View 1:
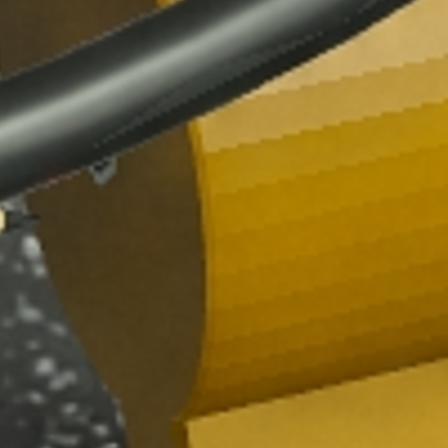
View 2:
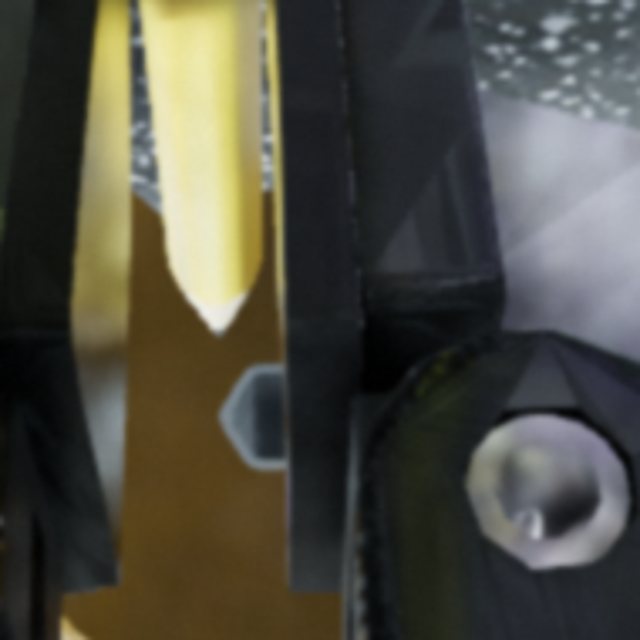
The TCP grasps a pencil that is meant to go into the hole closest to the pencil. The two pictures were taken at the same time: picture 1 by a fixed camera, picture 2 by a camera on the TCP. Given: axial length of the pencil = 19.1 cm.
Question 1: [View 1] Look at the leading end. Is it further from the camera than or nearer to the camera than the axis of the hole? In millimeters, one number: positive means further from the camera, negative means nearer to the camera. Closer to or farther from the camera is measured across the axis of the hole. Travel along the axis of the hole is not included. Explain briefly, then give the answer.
View 1: leading end at [39, 218], hole at [90, 118]
View 2: leading end at [219, 334], hole at [282, 415]
Let g be the gap along the axis, d the offset away from view 1's camera, and s the offset downward in view 1
s ≈ 6.8 mm
In view 1 it looks 5.6 mm out along the axis: 0.96 g + 0.28 d = 5.6
In view 2 it looks -5.3 mm across the axis (right is positive): 0.63 d - 0.77 s = -5.3
Solving: g = 5.9 mm, d = -0.1 mm
Answer: -0.1

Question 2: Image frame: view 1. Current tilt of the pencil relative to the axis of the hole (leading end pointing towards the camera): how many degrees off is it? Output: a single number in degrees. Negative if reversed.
-10

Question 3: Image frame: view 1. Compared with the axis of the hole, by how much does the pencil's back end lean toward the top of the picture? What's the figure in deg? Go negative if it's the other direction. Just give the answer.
9

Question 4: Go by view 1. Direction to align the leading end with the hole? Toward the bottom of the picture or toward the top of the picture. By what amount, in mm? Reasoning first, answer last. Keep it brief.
Leading end at [39, 218], hole at [90, 118]
Gap along the axis ≈ 5.9 mm
Pushed straight in, it lands at [110, 203]
Its miss has a component of 86.8 px toward the bottom of the picture
Scale that way ≈ 12.8 px/mm
Offset = 86.8 / 12.8 = 6.8 mm
Answer: 6.8 mm up
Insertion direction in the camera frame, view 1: [0.92, -0.23, 0.33]
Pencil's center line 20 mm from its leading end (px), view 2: [214, 238]
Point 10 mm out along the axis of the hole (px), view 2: [281, 347]
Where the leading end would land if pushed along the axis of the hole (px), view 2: [222, 373]
